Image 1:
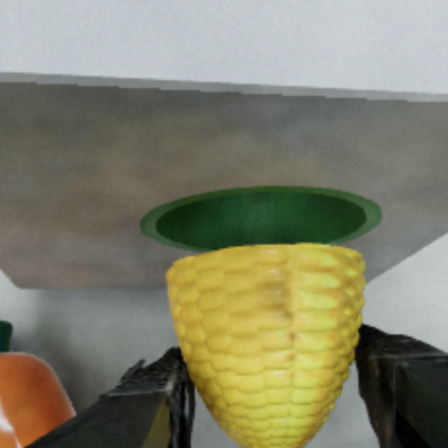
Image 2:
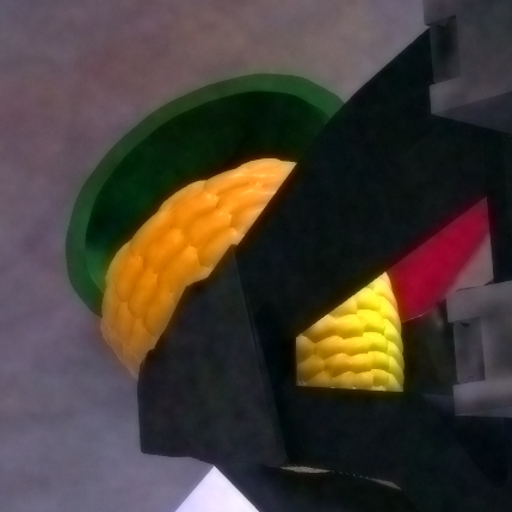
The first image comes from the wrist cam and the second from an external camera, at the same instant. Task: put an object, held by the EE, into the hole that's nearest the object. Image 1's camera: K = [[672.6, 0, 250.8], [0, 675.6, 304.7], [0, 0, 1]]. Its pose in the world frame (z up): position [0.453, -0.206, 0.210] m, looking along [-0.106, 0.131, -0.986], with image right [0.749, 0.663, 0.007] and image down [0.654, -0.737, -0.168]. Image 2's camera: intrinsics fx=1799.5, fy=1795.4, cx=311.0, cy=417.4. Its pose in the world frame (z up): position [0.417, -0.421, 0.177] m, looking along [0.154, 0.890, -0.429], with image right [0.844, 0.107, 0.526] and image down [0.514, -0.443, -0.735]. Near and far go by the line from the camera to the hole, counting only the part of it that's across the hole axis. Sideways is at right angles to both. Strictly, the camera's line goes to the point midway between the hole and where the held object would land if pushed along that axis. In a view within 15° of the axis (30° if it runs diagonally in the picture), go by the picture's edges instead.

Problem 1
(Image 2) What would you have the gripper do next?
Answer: Move the object 4.3 mm right and 3.3 mm to the near side. Then push it straight in.
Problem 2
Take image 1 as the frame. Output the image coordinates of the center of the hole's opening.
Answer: (260, 225)
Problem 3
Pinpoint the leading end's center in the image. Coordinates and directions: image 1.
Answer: (265, 267)
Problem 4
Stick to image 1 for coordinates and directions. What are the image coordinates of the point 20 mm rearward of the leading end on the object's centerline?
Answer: (270, 364)
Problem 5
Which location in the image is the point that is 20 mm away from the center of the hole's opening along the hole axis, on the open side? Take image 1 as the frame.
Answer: (264, 325)
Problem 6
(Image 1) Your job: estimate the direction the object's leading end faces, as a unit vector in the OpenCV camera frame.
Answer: [-0.05, -0.98, 0.17]
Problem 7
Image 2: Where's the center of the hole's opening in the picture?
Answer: (216, 206)
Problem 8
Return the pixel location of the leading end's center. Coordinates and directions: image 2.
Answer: (225, 266)
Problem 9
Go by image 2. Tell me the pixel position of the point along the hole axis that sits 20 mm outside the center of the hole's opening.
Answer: (283, 293)
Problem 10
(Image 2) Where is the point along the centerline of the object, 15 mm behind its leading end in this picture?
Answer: (276, 334)
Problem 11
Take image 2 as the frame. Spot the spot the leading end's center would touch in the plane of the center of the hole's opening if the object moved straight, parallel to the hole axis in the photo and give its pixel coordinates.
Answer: (201, 235)
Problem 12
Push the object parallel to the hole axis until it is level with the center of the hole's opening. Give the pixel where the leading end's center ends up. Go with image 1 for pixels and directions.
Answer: (263, 233)
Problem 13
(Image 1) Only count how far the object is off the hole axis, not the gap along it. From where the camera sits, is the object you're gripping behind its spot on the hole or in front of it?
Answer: Behind
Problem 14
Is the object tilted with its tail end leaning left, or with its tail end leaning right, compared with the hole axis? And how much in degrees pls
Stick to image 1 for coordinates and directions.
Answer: 1° right
